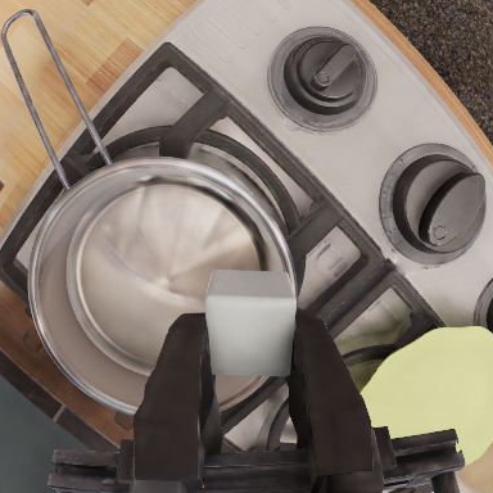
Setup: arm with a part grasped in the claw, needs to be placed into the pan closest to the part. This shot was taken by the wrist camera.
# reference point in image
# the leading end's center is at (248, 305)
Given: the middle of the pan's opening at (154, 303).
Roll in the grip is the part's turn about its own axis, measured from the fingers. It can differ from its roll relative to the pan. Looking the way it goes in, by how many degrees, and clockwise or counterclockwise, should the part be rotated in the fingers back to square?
It should be rotated 4.8° counterclockwise back to square.
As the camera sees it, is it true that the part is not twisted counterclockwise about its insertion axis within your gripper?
Yes
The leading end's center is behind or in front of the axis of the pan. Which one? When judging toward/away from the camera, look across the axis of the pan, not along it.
in front
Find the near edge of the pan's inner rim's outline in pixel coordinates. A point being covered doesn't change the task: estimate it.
(190, 171)
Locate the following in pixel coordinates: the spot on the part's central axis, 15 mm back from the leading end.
(250, 324)
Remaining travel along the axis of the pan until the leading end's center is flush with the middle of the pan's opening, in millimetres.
5.9 mm
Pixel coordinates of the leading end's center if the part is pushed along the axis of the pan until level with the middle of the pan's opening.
(248, 299)
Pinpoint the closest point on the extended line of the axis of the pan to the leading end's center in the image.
(150, 308)
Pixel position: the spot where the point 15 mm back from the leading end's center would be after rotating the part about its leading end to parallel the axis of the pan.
(250, 323)
